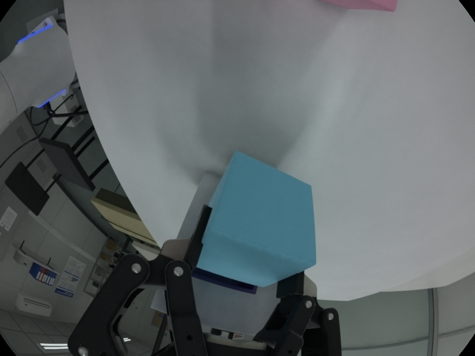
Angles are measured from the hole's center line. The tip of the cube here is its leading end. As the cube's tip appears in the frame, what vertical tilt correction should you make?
Tip tilted up
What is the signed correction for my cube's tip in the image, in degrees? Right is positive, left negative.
4°
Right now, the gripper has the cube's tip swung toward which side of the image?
Left
